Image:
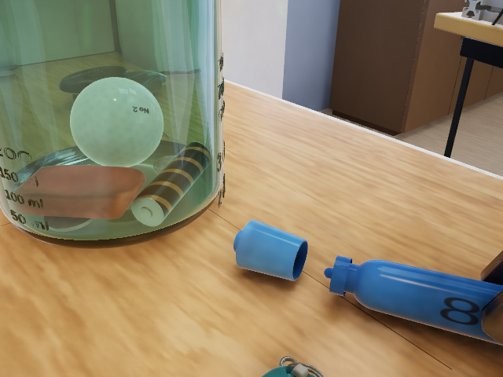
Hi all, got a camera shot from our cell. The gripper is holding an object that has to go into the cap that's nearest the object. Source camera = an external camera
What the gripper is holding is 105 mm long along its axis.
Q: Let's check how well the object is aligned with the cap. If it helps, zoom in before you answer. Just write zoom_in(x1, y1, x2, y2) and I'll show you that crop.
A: zoom_in(220, 127, 470, 377)
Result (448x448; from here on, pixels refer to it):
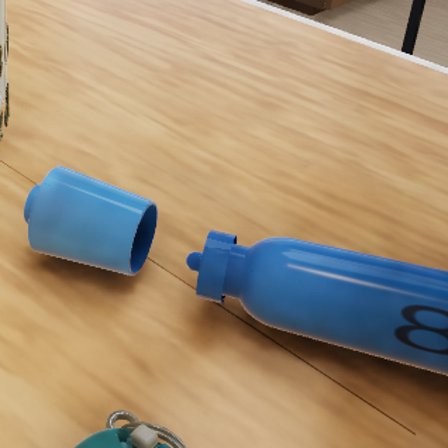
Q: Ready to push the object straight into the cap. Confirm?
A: Not yet. Tilt the object's tail end 4° down in the image and 4° closer to the camera, pivoting on its leading end. Shift the object 1.3 mm up in the image and 1.7 mm farther from the camera. Then slide it straight in.
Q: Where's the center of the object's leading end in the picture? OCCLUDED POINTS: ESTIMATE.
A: [186, 258]
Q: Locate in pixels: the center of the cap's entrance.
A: [143, 238]
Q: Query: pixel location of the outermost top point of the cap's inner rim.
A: [154, 204]
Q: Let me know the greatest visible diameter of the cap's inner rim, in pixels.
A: 71 px
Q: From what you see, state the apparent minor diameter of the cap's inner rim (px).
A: 19 px
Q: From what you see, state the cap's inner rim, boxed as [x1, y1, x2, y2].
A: [129, 204, 157, 273]
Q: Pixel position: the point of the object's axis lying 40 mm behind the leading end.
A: [408, 312]
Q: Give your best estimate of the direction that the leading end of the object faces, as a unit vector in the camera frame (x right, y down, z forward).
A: [-0.93, -0.18, 0.31]
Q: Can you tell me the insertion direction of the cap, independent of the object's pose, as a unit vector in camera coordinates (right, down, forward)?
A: [-0.89, -0.24, 0.39]
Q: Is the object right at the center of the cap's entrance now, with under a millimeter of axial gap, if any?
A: no
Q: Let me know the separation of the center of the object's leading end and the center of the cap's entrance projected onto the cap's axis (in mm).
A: 9.5 mm
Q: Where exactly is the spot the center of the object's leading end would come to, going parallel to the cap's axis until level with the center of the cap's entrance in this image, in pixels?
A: [139, 244]
